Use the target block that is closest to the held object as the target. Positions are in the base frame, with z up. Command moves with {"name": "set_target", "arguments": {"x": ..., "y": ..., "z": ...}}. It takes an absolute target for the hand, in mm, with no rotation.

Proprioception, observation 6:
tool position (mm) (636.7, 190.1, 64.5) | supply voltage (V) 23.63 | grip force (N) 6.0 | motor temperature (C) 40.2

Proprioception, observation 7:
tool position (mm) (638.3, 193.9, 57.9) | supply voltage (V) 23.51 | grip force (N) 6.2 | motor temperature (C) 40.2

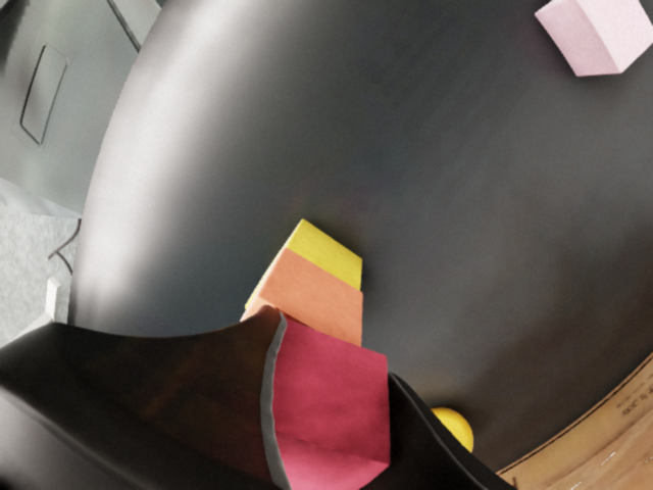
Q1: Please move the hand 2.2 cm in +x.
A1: {"name": "set_target", "arguments": {"x": 660.3, "y": 193.9, "z": 57.9}}
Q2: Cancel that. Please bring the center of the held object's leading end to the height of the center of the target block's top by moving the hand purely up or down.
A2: {"name": "set_target", "arguments": {"x": 638.3, "y": 193.9, "z": 55.4}}
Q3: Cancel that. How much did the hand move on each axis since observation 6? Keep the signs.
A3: (1.6, 3.8, -6.6)
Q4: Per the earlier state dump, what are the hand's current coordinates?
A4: (638.3, 193.9, 57.9)
